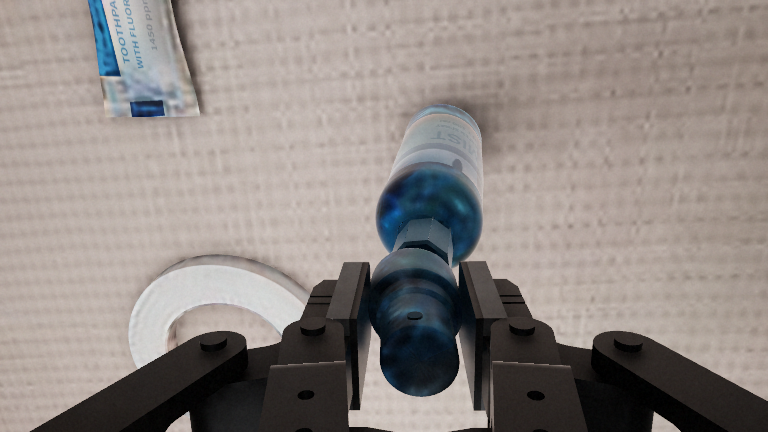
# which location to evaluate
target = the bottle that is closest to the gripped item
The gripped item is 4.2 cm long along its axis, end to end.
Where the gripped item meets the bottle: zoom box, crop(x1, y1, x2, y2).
crop(280, 152, 560, 432)
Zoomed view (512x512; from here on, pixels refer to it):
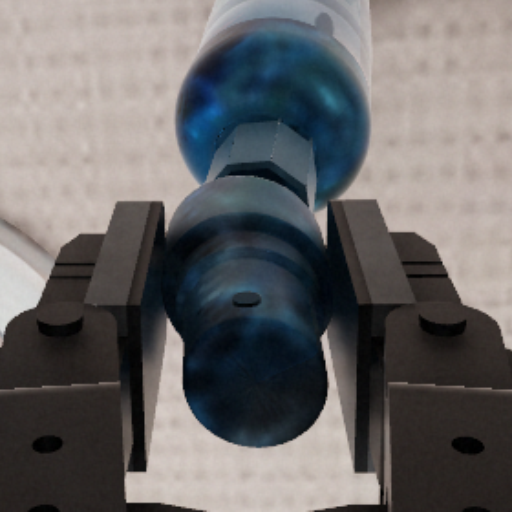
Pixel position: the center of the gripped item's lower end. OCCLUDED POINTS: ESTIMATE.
(244, 247)
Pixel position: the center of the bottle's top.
(256, 210)
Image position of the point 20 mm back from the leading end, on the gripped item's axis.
(245, 303)
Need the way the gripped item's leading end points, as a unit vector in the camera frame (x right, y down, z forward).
[0.04, -0.27, 0.96]
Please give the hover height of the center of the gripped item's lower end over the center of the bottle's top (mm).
15.2
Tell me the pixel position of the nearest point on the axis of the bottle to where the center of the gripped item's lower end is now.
(247, 257)
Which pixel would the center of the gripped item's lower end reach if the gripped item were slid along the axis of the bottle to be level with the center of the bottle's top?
(254, 201)
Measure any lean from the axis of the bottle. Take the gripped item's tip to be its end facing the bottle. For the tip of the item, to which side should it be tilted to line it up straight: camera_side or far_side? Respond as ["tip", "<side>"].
["tip", "camera_side"]
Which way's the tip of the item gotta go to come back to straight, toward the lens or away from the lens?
Toward
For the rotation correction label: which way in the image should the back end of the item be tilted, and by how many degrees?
Left, 5°
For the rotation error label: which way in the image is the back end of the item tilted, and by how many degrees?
Right, 5°
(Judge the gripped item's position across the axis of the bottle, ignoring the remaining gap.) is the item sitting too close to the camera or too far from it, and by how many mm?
too close to the camera, 1.7 mm
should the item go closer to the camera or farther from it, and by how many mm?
farther from the camera, 1.7 mm
